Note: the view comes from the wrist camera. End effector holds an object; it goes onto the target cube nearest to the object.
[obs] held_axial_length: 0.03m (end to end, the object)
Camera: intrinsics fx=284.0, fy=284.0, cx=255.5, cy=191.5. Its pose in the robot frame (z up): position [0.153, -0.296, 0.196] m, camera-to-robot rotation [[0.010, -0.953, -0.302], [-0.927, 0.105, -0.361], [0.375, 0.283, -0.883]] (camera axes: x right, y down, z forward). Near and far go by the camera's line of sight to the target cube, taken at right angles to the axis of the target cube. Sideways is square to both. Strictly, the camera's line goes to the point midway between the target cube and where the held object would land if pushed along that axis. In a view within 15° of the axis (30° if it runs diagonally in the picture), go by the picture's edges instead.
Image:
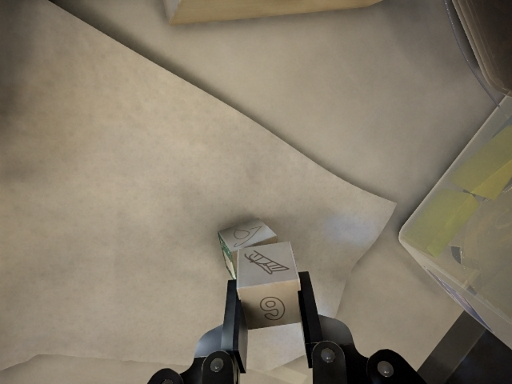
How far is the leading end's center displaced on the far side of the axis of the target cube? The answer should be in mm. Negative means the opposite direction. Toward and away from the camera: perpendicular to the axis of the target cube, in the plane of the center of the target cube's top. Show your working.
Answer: Leading end at (267, 264), target cube at (258, 264)
Gap along the axis ≈ 7.8 mm
Pushed straight on, it lands at (261, 258)
Its miss has a component of 2.6 px to the near side
Scale that way ≈ 1.33 px/mm
Offset = 2.6 / 1.33 = 2.0 mm
So: -2.0

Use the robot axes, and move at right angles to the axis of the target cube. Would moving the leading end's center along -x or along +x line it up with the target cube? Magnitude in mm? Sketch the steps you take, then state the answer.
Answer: Move right ≈ -3.7 mm, along [0.55, -0.84, 0.00]
Move to the far side ≈ 2.0 mm, along [-0.84, -0.55, 0.00]
x: -3.7 × 0.55 + 2.0 × -0.84 = -3.7 mm
So: 3.7 mm -x

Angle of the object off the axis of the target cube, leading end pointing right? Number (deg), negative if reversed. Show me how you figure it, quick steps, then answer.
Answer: Leading end at (267, 264)
20 mm back along its center line: (270, 291)
If it were straight, that would be at (282, 284)
The difference has a component of 14.2 px left
At about 1.97 px/mm, that's 14.2 / 1.97 = 7.2 mm
Its tail end leans asin(7.2 / 20) = 21° that way, so its leading end points right
So: 21

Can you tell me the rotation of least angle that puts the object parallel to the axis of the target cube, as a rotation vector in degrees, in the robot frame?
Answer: [19, 10, 0]

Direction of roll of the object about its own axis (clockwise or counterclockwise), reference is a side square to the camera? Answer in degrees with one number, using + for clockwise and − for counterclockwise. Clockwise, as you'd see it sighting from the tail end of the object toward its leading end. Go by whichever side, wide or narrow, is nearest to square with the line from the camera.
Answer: -2

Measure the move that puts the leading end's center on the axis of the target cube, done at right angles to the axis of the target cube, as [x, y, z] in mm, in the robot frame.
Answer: [-3.7, 2.0, 0.0]

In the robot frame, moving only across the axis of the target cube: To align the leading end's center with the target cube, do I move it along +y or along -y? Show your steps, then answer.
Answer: Move right ≈ -3.7 mm, along [0.55, -0.84, 0.00]
Move to the far side ≈ 2.0 mm, along [-0.84, -0.55, 0.00]
y: -3.7 × -0.84 + 2.0 × -0.55 = 2.0 mm
So: +y

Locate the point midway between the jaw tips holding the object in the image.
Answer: (271, 286)

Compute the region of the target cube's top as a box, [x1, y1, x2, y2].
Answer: [230, 234, 283, 293]

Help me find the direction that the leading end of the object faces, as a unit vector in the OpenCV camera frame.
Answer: [-0.05, -0.45, 0.89]
